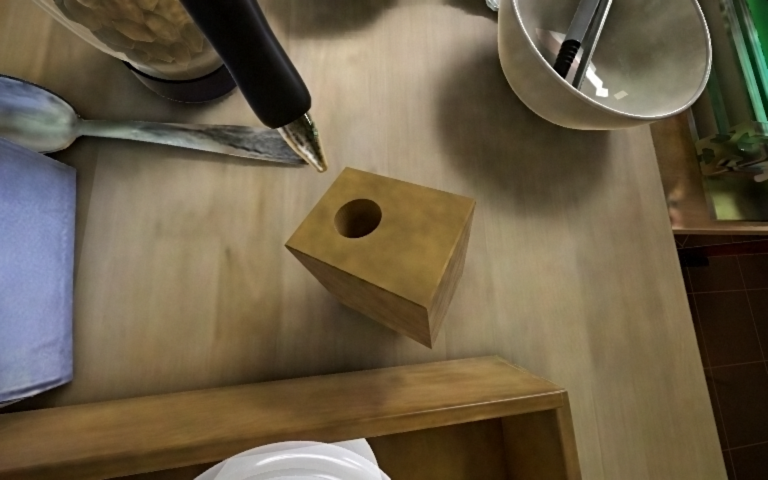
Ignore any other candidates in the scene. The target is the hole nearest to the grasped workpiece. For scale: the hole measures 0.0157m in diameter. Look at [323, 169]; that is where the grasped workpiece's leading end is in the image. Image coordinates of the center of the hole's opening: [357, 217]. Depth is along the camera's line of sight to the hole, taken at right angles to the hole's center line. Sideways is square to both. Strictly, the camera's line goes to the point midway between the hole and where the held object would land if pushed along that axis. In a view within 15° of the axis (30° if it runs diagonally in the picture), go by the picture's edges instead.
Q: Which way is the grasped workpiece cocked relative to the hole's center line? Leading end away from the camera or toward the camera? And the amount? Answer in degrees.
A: 14° toward

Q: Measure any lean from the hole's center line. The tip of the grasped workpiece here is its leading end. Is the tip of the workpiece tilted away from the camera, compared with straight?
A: No

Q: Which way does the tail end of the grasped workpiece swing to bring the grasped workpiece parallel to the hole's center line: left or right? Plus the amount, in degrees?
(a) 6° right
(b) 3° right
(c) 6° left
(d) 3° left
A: a

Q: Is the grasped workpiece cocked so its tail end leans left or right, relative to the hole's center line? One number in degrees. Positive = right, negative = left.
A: -6
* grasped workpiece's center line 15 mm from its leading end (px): [288, 111]
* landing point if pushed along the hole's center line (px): [347, 218]
